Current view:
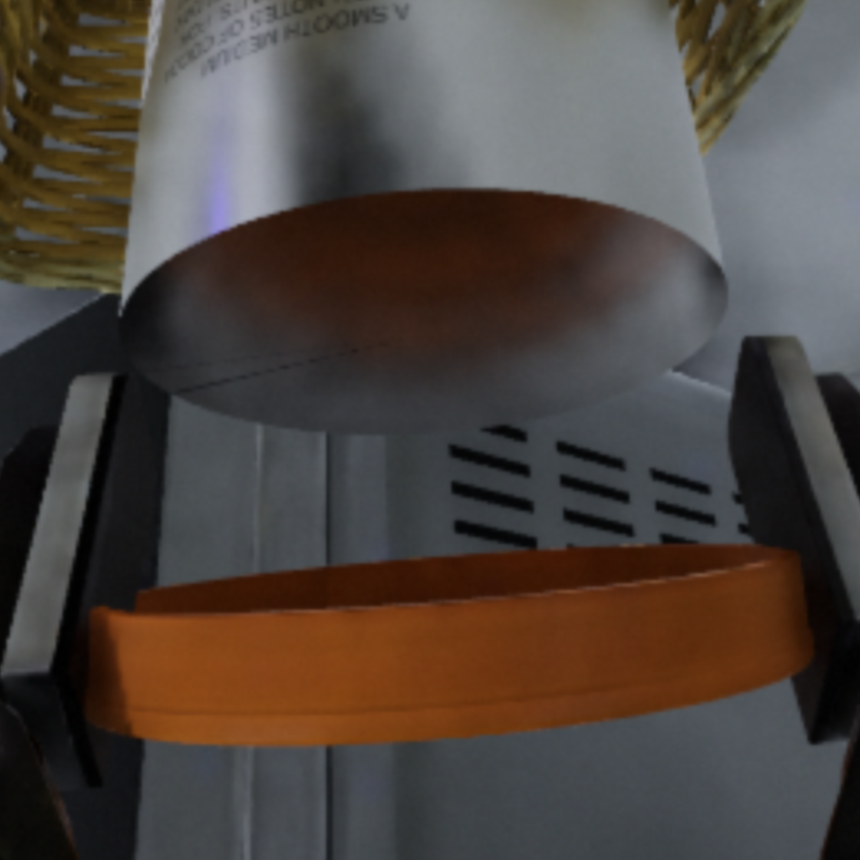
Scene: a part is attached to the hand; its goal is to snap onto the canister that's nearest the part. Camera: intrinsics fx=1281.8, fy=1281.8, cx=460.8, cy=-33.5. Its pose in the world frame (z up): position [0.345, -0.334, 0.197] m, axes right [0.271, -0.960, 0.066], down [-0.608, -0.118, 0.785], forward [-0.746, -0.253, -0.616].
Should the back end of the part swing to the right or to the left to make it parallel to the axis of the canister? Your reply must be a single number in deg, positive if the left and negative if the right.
0
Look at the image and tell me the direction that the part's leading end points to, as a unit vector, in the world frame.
[0.27, 0.08, -0.96]
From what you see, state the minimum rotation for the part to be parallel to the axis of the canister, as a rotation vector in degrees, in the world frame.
[-5, 15, 0]
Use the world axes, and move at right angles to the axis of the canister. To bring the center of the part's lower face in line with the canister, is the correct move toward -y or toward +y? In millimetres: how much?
1.7 mm +y
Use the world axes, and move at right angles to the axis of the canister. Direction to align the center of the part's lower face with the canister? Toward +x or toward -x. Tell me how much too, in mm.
3.3 mm +x
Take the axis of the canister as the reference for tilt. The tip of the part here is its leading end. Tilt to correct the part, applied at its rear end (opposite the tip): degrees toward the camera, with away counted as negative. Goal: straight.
16°
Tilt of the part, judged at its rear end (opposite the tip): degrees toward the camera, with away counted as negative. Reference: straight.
-16°
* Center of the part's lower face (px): (446, 573)
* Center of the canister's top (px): (427, 334)
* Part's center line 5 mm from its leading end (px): (449, 624)
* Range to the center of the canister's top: 16.1 cm
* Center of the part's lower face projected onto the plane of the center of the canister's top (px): (434, 345)
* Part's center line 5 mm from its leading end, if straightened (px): (449, 623)
